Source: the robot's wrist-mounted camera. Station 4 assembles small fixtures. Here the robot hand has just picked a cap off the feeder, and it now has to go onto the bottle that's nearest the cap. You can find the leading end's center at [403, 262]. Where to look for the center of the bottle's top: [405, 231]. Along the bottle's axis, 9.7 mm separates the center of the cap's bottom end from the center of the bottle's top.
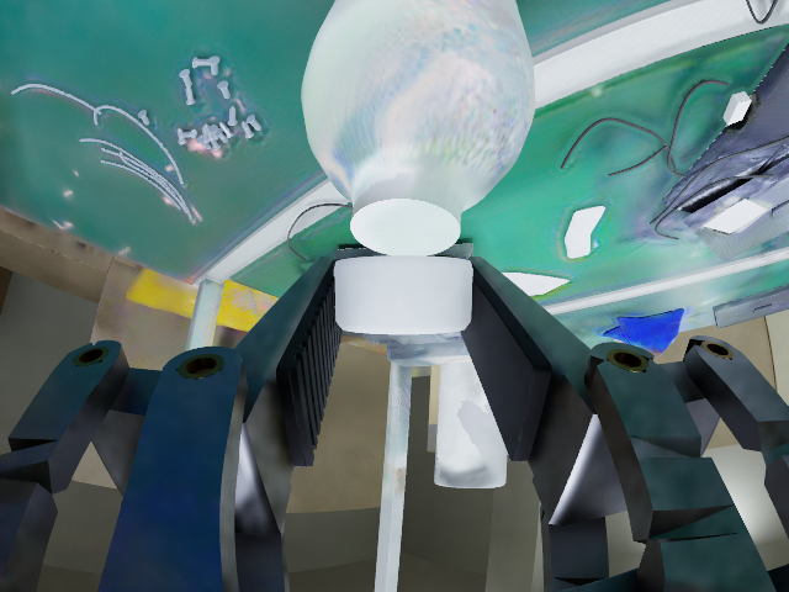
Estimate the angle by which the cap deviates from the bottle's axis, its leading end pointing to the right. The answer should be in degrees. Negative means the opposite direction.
-4

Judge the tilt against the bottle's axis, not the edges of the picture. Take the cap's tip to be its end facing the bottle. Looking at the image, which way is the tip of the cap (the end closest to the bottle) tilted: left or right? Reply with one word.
left

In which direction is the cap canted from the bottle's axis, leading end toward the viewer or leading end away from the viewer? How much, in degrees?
toward, 22°
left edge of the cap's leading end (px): [335, 263]
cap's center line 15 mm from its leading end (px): [403, 320]
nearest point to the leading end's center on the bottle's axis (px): [403, 263]
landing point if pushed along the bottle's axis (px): [405, 231]
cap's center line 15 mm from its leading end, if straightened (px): [399, 317]
